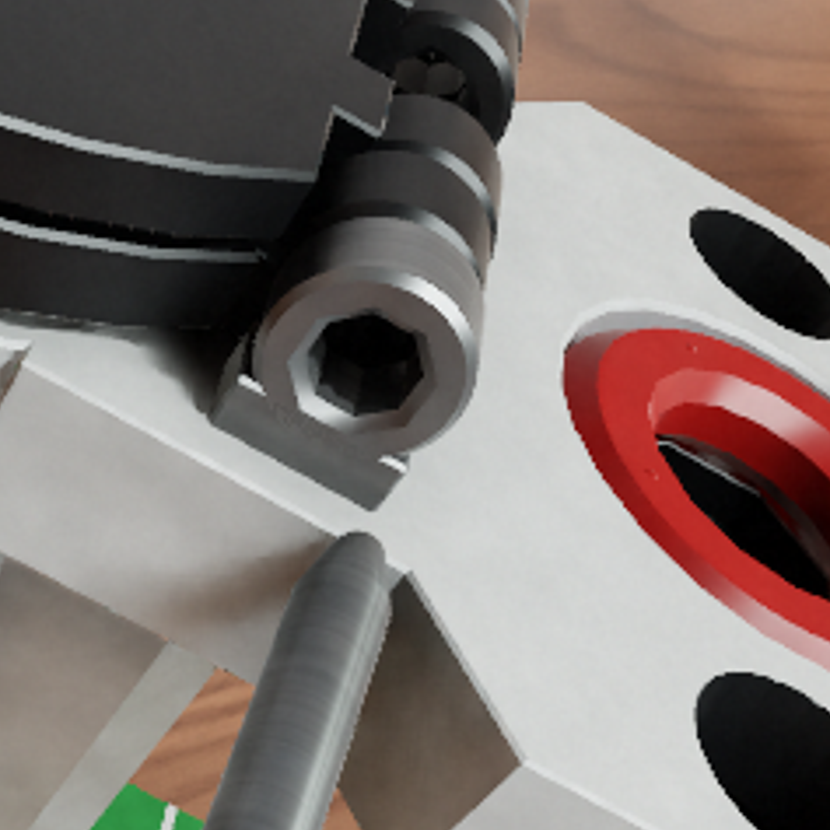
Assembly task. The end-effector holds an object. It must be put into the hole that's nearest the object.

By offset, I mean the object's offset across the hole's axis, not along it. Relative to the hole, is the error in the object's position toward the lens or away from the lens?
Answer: Away from the lens
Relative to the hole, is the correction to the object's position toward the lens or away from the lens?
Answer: Toward the lens
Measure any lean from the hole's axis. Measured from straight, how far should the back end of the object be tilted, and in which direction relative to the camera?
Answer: 4°, toward the camera
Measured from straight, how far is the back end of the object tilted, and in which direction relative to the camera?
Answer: 4°, away from the camera
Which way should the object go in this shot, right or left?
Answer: It should go left.
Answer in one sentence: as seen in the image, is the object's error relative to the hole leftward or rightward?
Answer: Its error is rightward.
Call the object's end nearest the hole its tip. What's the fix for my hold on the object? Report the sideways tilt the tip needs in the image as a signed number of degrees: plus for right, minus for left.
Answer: -5°
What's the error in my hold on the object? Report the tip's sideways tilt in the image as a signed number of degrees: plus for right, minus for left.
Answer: 5°
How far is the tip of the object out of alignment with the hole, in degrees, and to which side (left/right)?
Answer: 5 degrees, right
